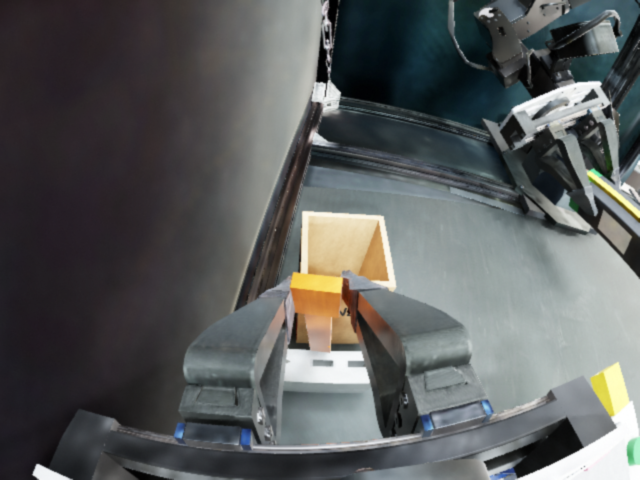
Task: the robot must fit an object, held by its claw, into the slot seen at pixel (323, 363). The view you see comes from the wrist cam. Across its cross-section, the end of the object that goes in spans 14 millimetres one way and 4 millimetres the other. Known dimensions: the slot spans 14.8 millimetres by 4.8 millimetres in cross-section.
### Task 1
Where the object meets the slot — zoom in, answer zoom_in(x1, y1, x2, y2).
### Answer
zoom_in(280, 320, 380, 420)
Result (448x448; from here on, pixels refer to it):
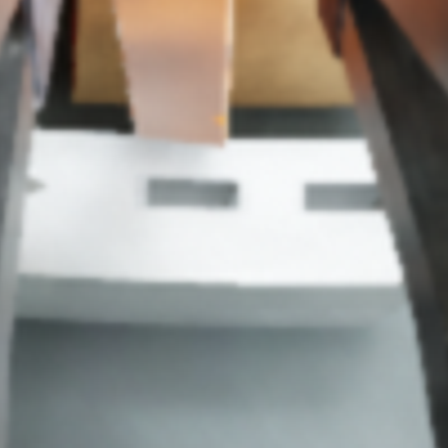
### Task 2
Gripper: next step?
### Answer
Swing the object's back end 6.5 degrees right, pivoting on its leading end. Twist it 7.1 degrees counterclockwise, as seen from its back end. Shift the object 5 mm right and 8 mm to the near side. Then guide it straight in.
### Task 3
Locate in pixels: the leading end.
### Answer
(181, 131)
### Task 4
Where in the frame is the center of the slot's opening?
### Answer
(192, 193)
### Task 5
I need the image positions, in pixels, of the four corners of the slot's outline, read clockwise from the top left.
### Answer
(146, 177), (239, 181), (239, 209), (145, 206)
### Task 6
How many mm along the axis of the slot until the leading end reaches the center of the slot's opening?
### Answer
Hard to tell at this size: probably 0 to 7 mm. A closer look would settle it.
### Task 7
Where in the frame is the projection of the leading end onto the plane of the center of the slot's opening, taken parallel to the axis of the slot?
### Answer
(179, 137)
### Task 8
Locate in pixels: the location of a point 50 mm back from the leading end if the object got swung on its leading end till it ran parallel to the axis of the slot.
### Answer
(220, 16)
